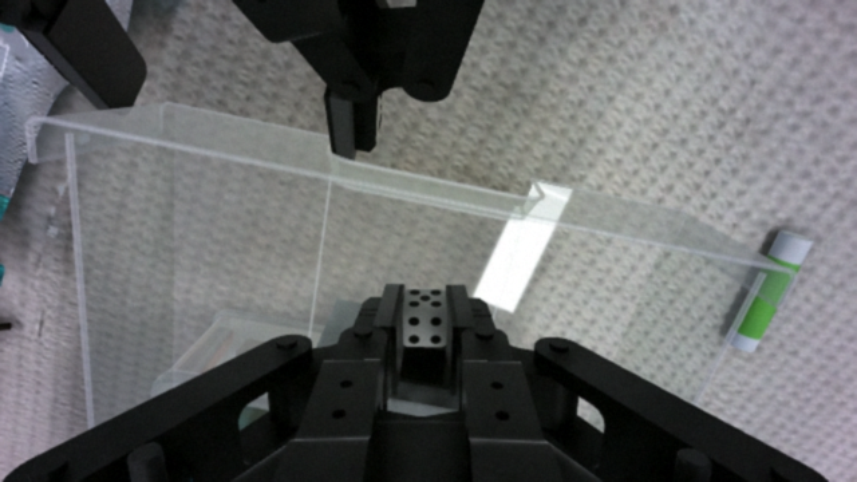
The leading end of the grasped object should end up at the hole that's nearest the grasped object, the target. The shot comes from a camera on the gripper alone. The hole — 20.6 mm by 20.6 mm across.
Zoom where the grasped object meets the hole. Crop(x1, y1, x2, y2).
crop(360, 270, 500, 410)
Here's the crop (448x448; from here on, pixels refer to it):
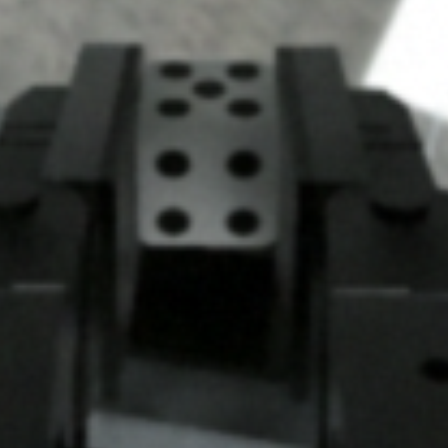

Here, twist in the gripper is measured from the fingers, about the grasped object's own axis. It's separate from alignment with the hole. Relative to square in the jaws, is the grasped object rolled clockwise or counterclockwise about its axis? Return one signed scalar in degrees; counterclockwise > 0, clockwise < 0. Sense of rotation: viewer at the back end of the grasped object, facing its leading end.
0

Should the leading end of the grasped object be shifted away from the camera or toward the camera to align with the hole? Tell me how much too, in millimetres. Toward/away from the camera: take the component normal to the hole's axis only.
toward, 6 mm

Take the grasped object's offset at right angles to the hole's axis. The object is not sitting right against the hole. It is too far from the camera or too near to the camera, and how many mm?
Too far from the camera, by 6 mm.

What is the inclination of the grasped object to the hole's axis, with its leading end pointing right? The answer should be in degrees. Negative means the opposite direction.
11

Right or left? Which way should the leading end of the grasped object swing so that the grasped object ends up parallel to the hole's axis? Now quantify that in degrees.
left, 11°

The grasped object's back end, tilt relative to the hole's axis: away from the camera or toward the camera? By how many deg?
toward, 6°

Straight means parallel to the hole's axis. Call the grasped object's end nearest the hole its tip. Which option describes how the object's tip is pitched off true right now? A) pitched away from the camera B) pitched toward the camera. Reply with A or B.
A

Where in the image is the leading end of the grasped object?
(208, 208)

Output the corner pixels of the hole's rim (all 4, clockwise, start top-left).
(112, 227), (283, 259), (291, 374), (97, 339)

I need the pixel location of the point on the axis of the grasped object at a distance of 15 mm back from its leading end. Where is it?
(209, 95)

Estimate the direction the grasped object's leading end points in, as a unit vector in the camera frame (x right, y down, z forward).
[-0.01, 0.91, 0.42]

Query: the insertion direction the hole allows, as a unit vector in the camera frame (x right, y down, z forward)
[-0.21, 0.92, 0.34]

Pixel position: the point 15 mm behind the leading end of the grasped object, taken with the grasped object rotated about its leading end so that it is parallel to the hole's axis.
(237, 93)

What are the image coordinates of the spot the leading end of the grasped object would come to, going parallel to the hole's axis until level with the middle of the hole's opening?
(194, 264)
